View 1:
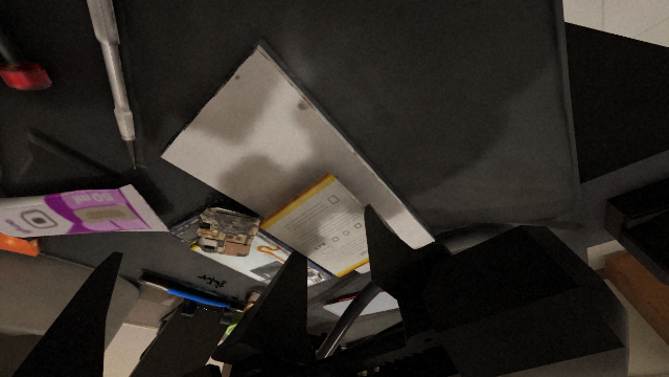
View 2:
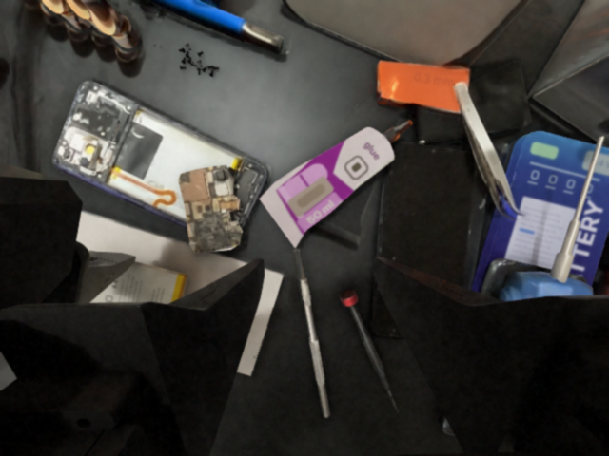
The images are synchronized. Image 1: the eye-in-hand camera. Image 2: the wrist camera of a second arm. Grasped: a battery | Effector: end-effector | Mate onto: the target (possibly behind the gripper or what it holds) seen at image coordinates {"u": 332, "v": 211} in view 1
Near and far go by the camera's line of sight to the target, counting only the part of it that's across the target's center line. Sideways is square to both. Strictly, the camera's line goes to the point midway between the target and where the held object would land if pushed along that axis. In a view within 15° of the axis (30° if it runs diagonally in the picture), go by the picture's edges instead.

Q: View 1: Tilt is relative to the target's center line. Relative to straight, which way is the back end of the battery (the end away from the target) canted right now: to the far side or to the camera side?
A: Camera side
